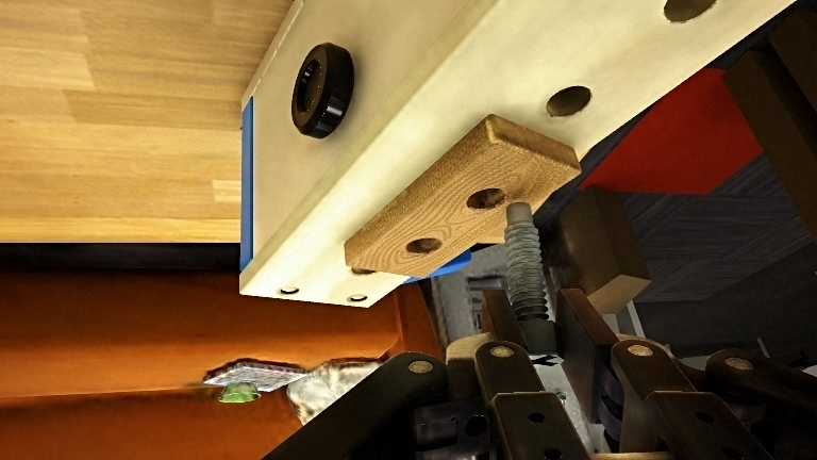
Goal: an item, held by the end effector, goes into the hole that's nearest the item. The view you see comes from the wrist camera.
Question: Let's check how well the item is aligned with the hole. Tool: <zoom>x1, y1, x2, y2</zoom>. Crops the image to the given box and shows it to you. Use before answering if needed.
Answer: <zoom>430, 140, 610, 320</zoom>
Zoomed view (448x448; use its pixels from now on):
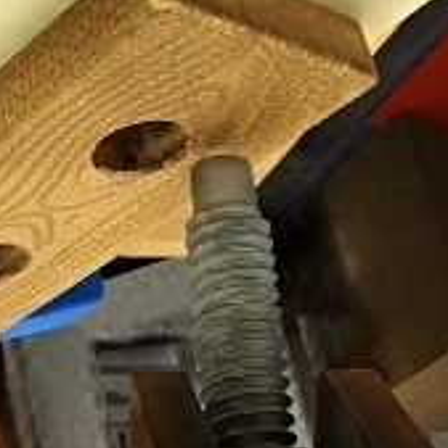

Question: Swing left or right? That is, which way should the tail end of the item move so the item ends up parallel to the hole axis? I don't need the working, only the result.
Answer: right

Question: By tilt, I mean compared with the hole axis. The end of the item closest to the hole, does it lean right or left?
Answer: It leans right.

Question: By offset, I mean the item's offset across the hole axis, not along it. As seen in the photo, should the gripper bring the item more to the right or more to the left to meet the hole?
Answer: It should bring it more to the left.
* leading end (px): (220, 167)
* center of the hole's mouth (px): (141, 149)
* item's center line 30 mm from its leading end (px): (243, 374)
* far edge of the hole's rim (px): (148, 171)
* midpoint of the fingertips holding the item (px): (249, 447)
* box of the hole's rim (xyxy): [93, 122, 189, 174]
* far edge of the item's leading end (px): (223, 182)
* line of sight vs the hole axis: 60 degrees
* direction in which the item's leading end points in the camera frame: [0.00, -0.89, 0.46]
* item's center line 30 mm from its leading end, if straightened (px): (276, 370)
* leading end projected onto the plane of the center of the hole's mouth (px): (213, 140)
